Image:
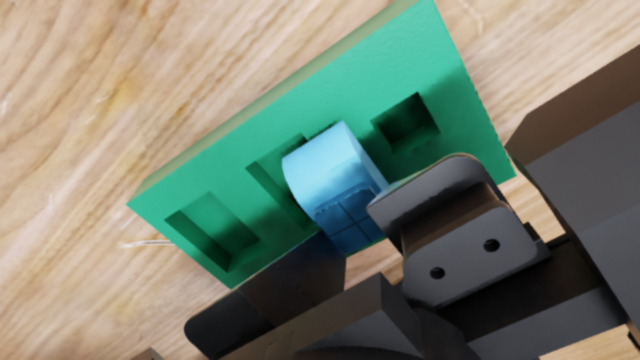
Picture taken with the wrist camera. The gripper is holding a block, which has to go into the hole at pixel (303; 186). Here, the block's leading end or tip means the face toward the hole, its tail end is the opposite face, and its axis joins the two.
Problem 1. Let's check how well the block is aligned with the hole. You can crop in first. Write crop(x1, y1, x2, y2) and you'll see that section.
crop(180, 0, 500, 320)
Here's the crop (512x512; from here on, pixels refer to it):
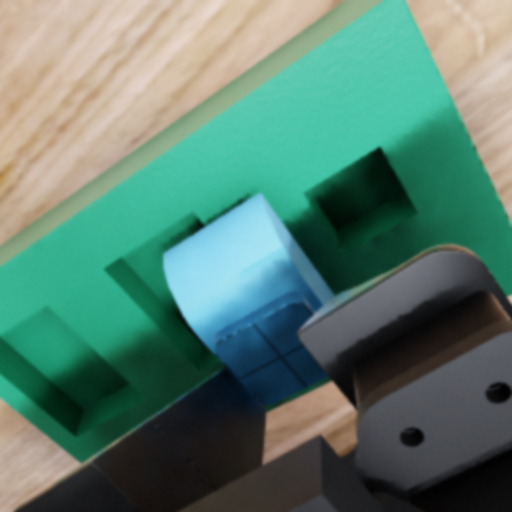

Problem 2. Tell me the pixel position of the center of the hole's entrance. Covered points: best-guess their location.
x=196, y=298

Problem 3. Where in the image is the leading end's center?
x=259, y=285

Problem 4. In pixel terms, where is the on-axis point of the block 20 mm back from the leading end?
x=263, y=328

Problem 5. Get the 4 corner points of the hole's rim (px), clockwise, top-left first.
x=103, y=268, x=192, y=211, x=285, y=326, x=200, y=371

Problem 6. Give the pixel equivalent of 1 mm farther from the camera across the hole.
2.6

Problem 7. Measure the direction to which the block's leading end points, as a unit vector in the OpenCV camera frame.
[-0.01, -0.55, 0.83]

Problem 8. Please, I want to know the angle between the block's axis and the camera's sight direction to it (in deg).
33.5°

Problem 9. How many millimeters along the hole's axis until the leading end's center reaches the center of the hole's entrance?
11 mm

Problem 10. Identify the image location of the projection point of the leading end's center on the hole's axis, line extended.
x=195, y=320

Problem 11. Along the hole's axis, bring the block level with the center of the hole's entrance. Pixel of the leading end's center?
x=257, y=264

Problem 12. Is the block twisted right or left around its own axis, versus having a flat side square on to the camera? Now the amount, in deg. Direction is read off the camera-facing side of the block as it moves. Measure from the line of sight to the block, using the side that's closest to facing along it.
Left, 27.8°

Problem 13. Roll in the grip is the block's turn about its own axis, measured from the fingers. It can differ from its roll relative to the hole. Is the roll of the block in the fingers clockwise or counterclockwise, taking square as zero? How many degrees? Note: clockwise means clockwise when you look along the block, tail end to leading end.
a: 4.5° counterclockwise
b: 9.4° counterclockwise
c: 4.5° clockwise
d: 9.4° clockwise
c

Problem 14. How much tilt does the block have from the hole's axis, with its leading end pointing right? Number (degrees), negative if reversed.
-0.9

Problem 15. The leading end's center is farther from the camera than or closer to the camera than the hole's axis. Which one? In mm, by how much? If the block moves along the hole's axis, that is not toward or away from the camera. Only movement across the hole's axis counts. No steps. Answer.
Closer, 13 mm

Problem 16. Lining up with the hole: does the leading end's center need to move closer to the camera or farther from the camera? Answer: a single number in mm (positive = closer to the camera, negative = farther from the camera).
-13

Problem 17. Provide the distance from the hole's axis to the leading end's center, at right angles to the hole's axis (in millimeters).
22 mm
